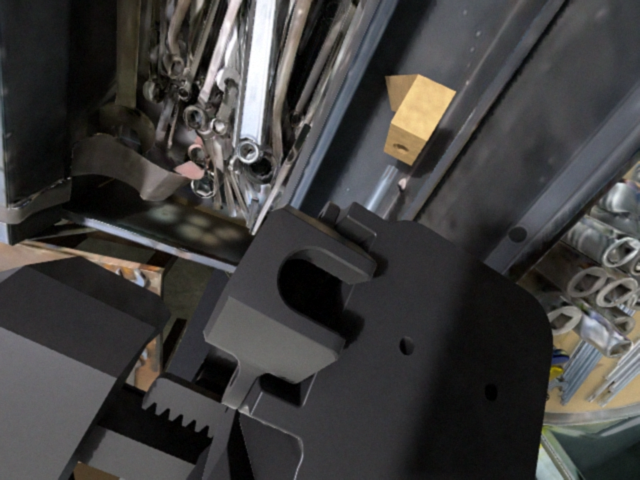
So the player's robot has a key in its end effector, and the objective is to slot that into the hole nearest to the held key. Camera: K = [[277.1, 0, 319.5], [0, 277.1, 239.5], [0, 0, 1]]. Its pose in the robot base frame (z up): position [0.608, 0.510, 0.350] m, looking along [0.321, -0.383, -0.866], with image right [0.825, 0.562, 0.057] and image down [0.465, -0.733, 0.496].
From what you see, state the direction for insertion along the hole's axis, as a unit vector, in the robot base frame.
[0.00, 0.93, -0.37]
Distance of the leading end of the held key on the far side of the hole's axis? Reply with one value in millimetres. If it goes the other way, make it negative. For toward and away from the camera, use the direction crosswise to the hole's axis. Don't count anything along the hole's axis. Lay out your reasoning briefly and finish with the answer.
Leading end at (393, 167), hole at (401, 149)
Gap along the axis ≈ 13.8 mm
Pushed straight in, it lands at (404, 148)
Its miss has a component of 1.9 px toward the camera
Scale that way ≈ 0.63 px/mm
Offset = 1.9 / 0.63 = 3.0 mm
Answer: -3.0
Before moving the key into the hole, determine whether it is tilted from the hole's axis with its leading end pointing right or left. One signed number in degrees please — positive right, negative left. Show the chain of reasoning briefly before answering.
Leading end at (393, 167)
20 mm back along its center line: (377, 195)
If it were straight, that would be at (377, 195)
The difference has a component of 0.0 px right
At about 1.61 px/mm, that's 0.0 / 1.61 = 0.0 mm
Its back end leans asin(0.0 / 20) = 0° that way
Answer: 0
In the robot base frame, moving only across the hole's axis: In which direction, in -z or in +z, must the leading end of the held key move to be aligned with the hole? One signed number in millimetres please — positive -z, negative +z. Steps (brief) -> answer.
Move right ≈ -1.5 mm, along [0.91, 0.15, 0.38]
Move away from the camera ≈ 3.0 mm, along [0.41, -0.34, -0.85]
z: -1.5 × 0.38 + 3.0 × -0.85 = -3.1 mm
Answer: 3.1
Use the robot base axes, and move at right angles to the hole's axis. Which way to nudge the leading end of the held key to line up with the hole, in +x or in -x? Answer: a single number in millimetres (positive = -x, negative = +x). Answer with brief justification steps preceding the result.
Move right ≈ -1.5 mm, along [0.91, 0.15, 0.38]
Move away from the camera ≈ 3.0 mm, along [0.41, -0.34, -0.85]
x: -1.5 × 0.91 + 3.0 × 0.41 = -0.1 mm
Answer: 0.1
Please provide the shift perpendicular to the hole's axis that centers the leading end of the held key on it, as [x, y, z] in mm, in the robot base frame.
[-0.2, -1.3, -3.2]
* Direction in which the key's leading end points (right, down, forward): [0.51, -0.86, 0.04]
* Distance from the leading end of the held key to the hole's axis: 3.4 mm
